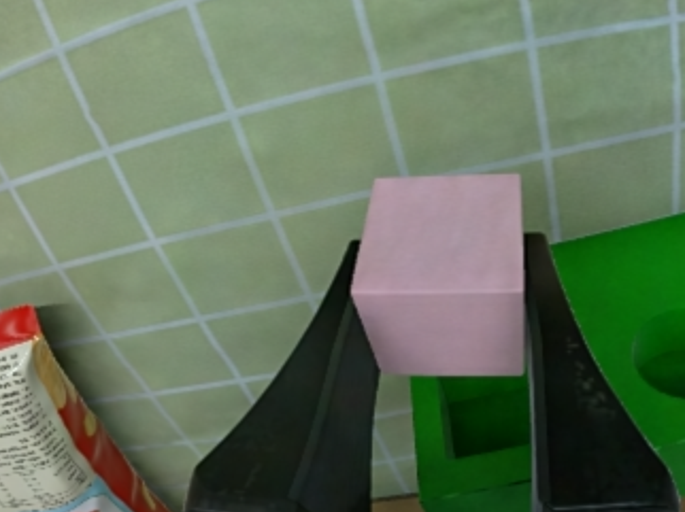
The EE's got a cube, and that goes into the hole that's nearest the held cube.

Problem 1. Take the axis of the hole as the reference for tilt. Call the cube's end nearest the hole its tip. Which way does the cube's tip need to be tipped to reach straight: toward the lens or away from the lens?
Toward the lens, by 10.3°.

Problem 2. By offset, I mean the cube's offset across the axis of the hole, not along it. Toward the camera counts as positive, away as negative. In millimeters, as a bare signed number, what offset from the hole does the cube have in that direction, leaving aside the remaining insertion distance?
-3.8

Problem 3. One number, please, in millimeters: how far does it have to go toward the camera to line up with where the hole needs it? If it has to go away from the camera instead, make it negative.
+3.8 mm

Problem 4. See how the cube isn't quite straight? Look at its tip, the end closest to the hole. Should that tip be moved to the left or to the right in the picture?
Right

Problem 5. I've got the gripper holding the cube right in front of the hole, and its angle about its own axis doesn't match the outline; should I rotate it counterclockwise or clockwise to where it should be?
Rotate it 10.9° counterclockwise.

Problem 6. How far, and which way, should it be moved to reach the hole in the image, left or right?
6.8 mm right

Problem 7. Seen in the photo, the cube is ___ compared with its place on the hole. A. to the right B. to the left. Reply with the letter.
B

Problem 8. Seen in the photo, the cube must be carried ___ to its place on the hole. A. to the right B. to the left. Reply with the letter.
A
